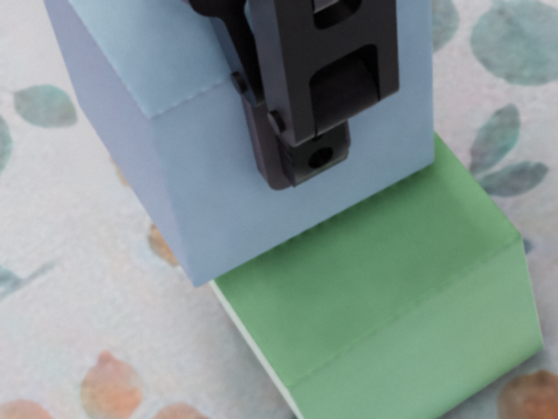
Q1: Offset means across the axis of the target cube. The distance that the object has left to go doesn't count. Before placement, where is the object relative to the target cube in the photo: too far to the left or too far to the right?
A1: It's too far to the left.

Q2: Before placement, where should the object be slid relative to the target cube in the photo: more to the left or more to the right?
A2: It should be slid more to the right.

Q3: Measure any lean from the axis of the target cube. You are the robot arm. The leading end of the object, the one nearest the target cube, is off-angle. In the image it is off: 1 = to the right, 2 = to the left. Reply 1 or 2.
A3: 2

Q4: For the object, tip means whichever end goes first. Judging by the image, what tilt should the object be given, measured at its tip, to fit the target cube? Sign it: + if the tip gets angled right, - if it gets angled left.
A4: 8°

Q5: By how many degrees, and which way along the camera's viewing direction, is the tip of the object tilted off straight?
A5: 2° toward the camera

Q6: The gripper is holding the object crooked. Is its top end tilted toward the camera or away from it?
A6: away

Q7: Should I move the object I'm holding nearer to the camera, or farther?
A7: I should move it nearer.

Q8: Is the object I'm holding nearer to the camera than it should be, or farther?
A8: It's farther than it should be.
